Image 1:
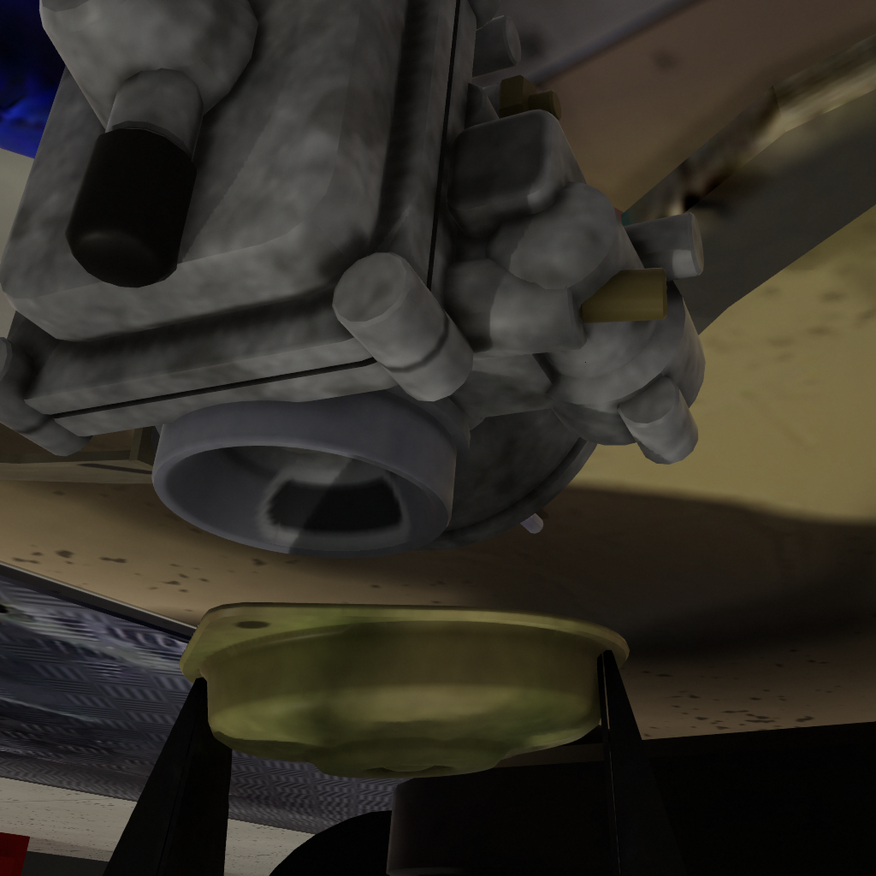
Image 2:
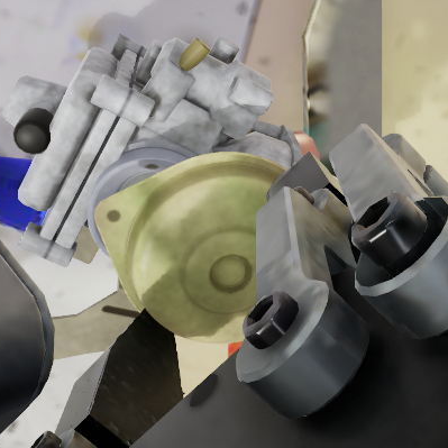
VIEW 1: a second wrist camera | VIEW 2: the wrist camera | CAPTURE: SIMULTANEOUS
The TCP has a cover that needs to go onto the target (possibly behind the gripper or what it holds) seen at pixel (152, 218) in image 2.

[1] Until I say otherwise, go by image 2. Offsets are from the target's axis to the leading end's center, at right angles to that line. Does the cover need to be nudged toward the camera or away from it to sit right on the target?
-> Toward it

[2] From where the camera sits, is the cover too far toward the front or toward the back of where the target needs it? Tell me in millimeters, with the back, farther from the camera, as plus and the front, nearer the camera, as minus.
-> +2.5 mm

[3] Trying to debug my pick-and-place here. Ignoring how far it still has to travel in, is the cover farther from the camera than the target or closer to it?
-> Farther

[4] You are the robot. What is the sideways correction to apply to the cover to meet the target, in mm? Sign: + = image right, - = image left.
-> -17.9 mm

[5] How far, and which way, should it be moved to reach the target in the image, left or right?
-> 17.9 mm left

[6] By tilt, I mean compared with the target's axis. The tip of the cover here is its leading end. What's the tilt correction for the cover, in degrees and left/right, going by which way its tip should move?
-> 7° right

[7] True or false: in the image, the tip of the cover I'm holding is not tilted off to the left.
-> False

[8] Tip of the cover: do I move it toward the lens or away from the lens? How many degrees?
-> Toward the lens, 2°

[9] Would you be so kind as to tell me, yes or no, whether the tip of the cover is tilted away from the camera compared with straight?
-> Yes

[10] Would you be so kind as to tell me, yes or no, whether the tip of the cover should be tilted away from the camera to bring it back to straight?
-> No
